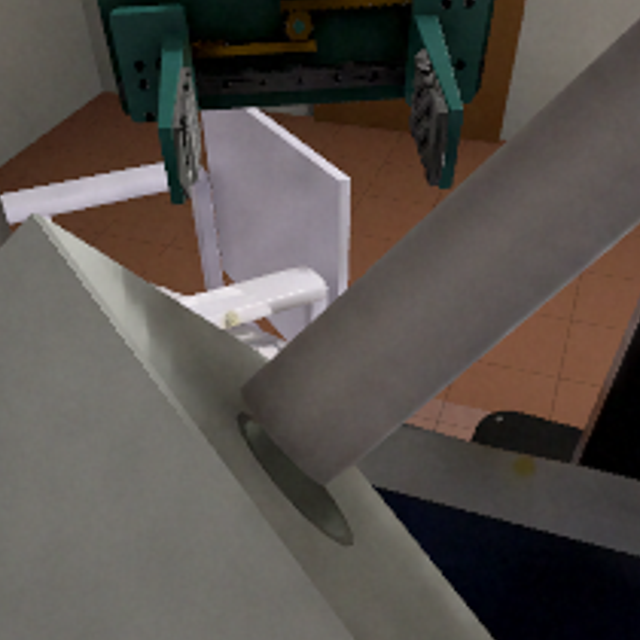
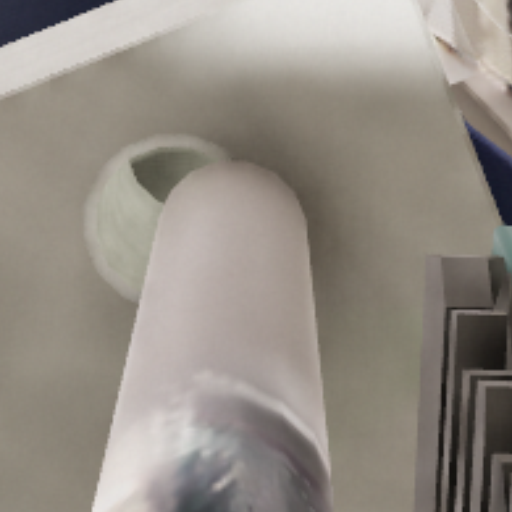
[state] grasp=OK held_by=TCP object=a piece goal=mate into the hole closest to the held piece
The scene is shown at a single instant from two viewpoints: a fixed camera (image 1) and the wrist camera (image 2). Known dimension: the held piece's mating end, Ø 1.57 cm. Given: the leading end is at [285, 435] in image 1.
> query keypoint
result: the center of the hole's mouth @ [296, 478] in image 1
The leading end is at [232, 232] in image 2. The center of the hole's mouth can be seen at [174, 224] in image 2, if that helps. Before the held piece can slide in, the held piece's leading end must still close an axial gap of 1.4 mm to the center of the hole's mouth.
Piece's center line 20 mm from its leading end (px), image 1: [415, 321]
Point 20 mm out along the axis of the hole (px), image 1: [434, 360]
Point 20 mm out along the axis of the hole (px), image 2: [161, 278]
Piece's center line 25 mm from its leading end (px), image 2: [227, 306]
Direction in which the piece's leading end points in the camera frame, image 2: [0.02, -0.23, 0.97]
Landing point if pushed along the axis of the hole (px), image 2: [232, 228]
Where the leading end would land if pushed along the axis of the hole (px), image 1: [276, 443]
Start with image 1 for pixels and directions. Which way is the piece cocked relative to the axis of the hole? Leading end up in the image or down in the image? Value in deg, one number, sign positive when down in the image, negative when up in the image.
0.2
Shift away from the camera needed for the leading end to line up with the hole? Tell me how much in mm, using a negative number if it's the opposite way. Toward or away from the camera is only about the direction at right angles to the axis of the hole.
-4.3
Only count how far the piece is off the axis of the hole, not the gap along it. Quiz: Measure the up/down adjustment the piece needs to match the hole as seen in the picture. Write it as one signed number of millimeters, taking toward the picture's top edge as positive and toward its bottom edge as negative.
-4.6 mm
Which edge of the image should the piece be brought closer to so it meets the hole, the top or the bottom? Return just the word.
bottom
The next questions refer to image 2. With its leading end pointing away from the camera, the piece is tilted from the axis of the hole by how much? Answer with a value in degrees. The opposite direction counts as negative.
-0.3
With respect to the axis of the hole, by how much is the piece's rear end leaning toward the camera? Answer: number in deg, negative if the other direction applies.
-0.3
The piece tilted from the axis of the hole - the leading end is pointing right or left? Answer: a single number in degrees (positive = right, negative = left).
-0.6
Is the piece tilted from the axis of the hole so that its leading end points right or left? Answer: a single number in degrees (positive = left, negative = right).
0.6
